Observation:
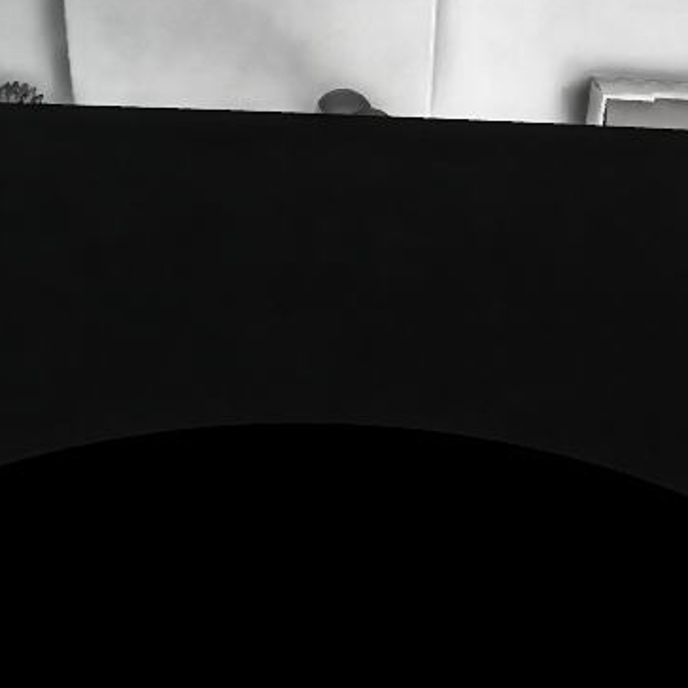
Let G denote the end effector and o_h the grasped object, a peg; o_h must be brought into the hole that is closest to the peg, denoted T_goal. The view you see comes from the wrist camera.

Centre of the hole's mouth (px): (343, 116)
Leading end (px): (369, 135)
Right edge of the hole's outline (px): (372, 120)
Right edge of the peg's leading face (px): (398, 138)
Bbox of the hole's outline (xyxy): [314, 89, 372, 143]
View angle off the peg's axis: 16°
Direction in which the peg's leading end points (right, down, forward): [0.08, -0.28, 0.96]
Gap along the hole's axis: 6 mm
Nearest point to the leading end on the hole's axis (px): (342, 124)
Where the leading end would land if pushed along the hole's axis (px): (370, 127)

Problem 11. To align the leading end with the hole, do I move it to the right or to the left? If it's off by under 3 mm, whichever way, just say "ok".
Left

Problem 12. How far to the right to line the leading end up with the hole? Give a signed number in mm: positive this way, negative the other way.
-8

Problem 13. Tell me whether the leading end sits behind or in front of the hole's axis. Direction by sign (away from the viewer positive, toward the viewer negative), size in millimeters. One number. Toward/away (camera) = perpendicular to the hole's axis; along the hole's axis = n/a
2

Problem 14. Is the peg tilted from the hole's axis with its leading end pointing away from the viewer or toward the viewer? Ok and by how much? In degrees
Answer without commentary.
8° away
